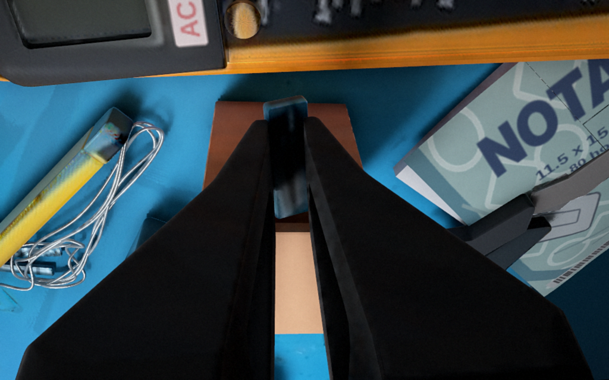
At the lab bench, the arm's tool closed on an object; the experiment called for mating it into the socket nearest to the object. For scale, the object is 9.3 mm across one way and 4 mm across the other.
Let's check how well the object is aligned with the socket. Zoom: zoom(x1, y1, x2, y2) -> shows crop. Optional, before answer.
zoom(180, 80, 410, 310)
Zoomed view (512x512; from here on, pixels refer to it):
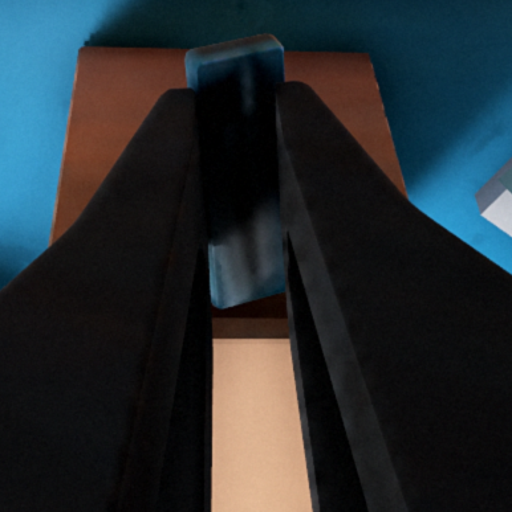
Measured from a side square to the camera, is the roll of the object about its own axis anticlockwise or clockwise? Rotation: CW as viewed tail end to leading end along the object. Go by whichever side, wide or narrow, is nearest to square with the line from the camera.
Anticlockwise
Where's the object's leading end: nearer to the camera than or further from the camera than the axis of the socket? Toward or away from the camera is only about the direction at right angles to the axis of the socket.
Nearer
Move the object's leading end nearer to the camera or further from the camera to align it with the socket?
Further
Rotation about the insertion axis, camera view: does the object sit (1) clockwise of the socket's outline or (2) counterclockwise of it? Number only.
2
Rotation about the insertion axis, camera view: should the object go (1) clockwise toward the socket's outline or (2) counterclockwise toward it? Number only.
1
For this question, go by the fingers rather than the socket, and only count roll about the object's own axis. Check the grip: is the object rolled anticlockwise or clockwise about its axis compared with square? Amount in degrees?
Anticlockwise, 19°
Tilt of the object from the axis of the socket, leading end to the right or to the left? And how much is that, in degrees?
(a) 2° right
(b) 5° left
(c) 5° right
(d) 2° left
c
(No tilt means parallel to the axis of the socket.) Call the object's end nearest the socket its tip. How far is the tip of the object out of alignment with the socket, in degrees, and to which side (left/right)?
5 degrees, right
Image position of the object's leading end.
[250, 293]
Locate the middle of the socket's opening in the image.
[252, 297]
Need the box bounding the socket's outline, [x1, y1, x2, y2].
[194, 276, 311, 318]
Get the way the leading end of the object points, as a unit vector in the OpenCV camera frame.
[0.04, 0.82, 0.57]
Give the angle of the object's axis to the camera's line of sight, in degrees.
53°
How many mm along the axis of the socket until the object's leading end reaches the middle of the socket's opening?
2.9 mm
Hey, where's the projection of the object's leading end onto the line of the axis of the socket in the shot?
[253, 276]
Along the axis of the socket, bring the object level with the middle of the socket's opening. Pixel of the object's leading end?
[249, 314]
